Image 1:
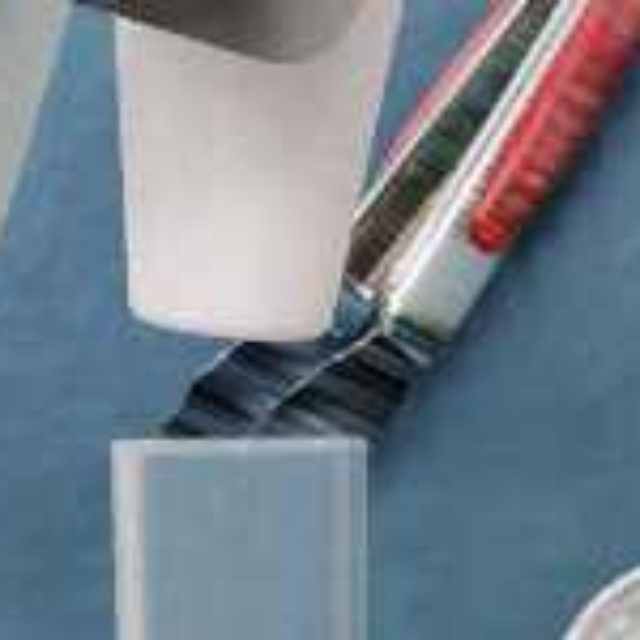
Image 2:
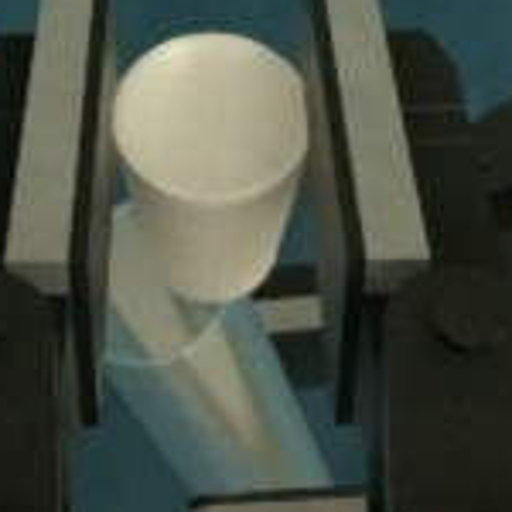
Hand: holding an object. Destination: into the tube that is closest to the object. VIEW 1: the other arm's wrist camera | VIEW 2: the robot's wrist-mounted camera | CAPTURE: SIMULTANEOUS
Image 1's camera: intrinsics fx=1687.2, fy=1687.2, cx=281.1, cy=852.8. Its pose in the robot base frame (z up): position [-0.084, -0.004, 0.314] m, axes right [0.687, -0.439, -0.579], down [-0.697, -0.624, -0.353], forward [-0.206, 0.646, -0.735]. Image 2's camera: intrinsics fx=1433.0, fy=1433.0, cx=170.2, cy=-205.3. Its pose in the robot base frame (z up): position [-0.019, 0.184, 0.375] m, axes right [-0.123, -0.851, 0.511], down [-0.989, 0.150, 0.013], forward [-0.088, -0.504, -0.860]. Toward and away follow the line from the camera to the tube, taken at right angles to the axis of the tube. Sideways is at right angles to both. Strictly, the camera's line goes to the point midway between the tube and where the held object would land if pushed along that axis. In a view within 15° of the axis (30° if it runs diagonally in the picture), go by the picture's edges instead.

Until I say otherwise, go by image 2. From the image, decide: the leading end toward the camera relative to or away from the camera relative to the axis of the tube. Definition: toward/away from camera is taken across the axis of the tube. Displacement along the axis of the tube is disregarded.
Toward
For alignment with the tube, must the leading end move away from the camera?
Yes
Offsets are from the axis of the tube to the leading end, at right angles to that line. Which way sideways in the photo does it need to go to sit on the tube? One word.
left
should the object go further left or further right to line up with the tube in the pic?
further left
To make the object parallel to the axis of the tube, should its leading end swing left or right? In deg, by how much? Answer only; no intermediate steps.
Right, 13°
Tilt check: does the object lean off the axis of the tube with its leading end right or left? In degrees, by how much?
Left, 13°
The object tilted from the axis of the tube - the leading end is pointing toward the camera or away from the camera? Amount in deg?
Toward, 1°
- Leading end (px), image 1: [230, 323]
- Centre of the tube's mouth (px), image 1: [239, 438]
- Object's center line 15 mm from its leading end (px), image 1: [248, 107]
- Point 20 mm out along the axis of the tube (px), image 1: [235, 178]
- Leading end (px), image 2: [210, 243]
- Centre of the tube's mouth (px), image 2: [146, 276]
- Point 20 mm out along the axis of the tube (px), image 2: [106, 206]
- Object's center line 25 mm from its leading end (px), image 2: [212, 118]
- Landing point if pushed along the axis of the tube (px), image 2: [223, 271]
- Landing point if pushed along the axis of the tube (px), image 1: [232, 439]
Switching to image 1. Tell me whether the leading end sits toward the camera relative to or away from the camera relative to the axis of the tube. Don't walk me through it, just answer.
Toward
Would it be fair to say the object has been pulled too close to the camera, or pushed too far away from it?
pulled
